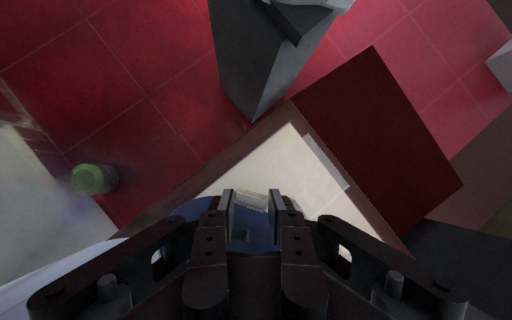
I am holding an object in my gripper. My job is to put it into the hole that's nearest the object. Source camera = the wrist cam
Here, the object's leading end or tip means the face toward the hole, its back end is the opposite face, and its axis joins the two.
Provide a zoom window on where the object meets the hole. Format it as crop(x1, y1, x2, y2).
crop(150, 170, 290, 310)
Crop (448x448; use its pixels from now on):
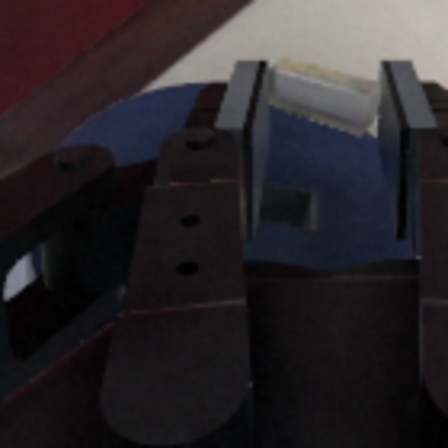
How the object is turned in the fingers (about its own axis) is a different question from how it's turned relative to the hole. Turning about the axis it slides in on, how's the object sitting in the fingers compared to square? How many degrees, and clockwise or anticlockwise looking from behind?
27 degrees clockwise
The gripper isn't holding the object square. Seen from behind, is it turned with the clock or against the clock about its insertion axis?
It's turned with the clock.
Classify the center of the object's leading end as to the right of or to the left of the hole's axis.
right
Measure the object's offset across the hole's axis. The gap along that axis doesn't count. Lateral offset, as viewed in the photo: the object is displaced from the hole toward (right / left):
Right
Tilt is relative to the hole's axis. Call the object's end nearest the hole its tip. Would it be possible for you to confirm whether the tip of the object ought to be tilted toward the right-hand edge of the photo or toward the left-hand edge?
It ought to be tilted toward the left-hand edge.
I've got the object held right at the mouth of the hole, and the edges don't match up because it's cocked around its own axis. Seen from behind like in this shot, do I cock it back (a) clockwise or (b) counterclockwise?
b
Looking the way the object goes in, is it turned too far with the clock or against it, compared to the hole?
With it
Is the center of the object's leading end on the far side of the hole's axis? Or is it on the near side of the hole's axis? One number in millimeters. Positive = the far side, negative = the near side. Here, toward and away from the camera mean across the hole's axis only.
12.1
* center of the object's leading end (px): (319, 117)
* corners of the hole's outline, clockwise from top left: (177, 171), (311, 192), (309, 228), (166, 206)
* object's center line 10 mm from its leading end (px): (320, 78)
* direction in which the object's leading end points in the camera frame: [-0.04, 0.93, 0.35]
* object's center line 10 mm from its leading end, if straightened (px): (328, 81)
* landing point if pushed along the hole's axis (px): (305, 174)
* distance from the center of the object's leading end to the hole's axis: 17.8 mm
